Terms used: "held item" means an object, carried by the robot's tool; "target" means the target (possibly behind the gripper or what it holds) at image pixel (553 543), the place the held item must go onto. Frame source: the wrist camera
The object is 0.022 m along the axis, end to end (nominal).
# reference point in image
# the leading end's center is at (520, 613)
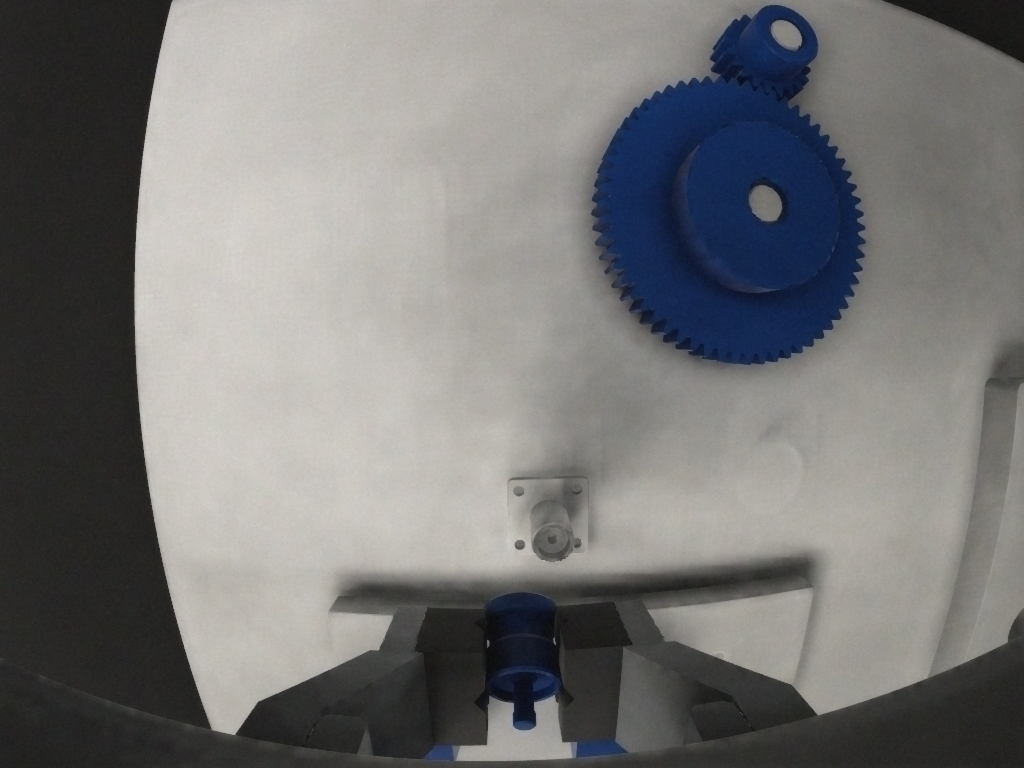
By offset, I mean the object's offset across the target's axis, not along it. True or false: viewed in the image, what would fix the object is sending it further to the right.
True

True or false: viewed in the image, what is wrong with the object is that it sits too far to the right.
False

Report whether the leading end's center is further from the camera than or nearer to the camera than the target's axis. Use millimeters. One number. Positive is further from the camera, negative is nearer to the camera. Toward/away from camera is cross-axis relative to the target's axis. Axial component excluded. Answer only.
7.6

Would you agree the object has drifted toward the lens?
No

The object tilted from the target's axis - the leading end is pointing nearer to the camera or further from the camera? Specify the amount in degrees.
Nearer, 24°

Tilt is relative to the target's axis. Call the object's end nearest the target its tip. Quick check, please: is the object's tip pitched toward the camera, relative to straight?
Yes
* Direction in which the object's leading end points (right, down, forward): [-0.02, -0.49, 0.87]
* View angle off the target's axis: 23°
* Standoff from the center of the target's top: 12.3 mm
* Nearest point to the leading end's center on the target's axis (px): (558, 571)
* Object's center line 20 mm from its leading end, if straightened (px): (522, 682)
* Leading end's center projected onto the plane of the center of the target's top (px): (519, 582)
